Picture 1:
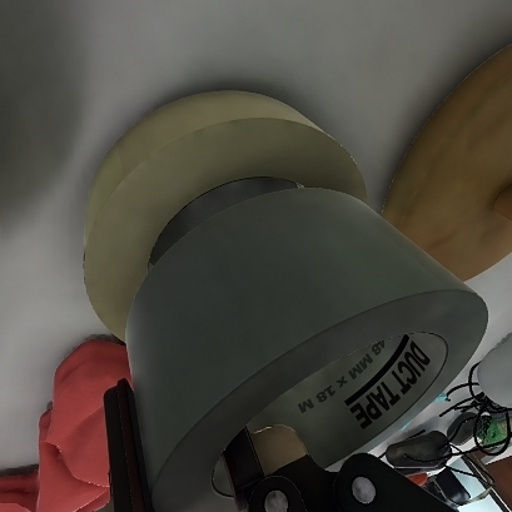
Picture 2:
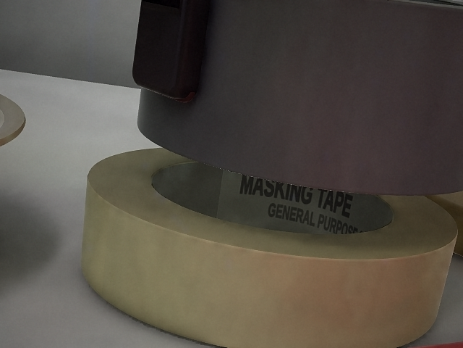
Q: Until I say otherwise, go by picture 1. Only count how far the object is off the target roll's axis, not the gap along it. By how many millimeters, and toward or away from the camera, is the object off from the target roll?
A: 10 mm away from the camera.
